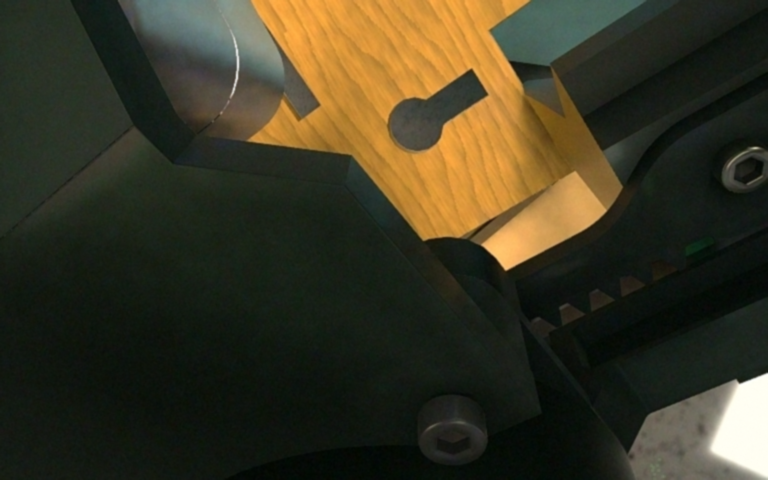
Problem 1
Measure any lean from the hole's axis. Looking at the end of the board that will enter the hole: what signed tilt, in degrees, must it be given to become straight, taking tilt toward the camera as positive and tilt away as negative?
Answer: 1.5°

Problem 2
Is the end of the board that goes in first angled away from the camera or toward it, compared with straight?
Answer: away

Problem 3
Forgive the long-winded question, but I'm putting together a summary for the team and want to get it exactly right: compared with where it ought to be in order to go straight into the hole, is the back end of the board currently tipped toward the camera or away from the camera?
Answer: Toward

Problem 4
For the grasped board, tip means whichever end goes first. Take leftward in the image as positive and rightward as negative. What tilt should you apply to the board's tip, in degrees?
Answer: -8.5°

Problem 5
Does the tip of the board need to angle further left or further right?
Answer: Further right

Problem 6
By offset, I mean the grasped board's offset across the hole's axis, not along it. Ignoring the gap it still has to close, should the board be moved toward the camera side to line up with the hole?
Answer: No

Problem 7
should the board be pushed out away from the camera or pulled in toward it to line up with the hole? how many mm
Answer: pushed out away from the camera, 32.0 mm
